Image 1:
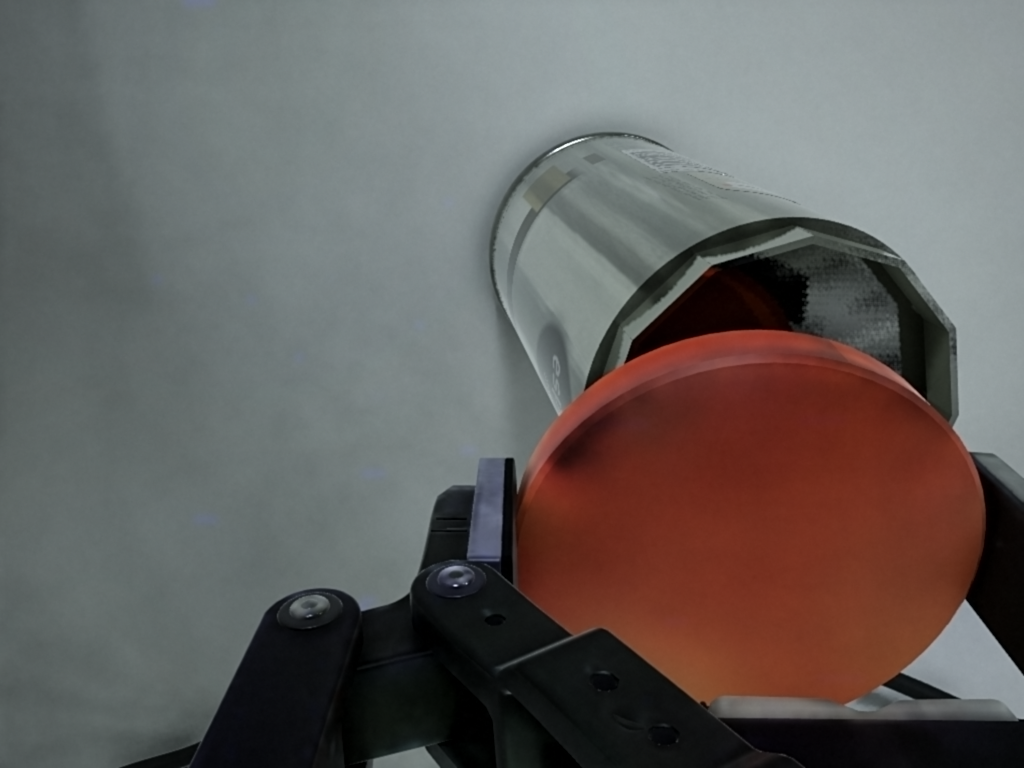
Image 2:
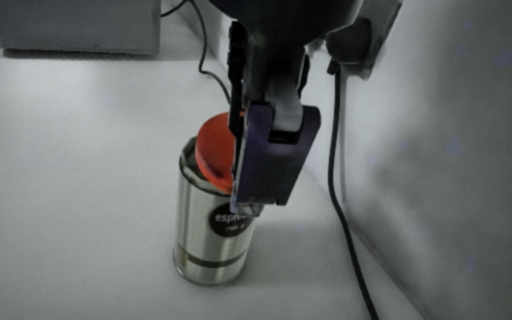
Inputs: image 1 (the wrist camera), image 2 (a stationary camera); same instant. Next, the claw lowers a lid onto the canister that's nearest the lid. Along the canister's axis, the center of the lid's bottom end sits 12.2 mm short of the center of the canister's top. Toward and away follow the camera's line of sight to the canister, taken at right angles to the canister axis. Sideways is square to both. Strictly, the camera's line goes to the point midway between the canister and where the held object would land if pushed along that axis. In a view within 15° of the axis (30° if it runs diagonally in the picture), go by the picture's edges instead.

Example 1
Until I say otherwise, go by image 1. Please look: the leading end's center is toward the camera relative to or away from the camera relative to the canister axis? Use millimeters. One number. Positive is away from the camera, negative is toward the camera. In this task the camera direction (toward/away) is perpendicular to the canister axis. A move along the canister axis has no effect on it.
0.9

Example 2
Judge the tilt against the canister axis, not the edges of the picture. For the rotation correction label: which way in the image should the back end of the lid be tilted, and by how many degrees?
Right, 10°

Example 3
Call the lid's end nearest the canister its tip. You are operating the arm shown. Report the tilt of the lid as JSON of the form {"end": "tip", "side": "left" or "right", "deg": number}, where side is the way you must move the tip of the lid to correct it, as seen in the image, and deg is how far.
{"end": "tip", "side": "left", "deg": 10}
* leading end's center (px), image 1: (731, 529)
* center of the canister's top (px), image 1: (785, 424)
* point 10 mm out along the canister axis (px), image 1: (811, 449)
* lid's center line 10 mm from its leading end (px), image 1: (744, 566)
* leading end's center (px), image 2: (247, 156)
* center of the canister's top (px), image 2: (227, 155)
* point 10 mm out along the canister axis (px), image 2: (229, 145)
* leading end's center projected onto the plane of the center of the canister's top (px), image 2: (244, 169)
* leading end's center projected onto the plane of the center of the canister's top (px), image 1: (705, 494)
